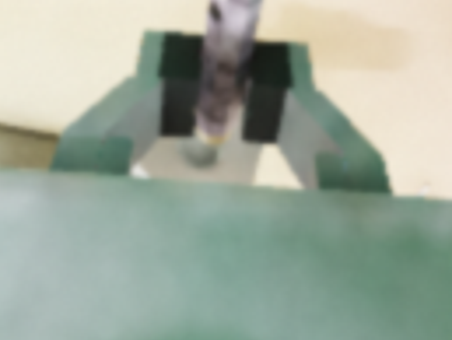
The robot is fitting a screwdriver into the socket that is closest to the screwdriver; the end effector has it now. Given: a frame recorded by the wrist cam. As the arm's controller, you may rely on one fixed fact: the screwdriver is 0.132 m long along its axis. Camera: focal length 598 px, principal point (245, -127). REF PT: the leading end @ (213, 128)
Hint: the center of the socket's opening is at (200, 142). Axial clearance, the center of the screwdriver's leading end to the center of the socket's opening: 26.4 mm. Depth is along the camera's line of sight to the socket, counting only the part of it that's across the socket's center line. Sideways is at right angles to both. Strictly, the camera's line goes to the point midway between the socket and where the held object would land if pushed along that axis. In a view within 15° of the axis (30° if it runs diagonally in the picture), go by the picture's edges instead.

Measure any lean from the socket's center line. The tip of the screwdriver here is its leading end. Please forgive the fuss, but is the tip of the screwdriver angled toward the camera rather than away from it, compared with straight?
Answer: Yes
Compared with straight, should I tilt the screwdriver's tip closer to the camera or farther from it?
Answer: Farther from the camera.
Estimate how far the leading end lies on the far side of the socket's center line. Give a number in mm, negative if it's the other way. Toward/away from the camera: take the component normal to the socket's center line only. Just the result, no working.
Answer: -6.5
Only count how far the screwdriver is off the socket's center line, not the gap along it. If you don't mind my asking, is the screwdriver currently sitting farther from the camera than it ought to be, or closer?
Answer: closer
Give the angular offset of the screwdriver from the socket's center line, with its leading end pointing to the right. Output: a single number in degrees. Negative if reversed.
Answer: 8
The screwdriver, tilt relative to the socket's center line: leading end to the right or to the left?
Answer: Right
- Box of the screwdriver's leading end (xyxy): [195, 110, 232, 146]
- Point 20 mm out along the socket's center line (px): (213, 114)
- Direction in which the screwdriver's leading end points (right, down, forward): [-0.12, 0.78, 0.61]
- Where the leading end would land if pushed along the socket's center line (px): (197, 165)
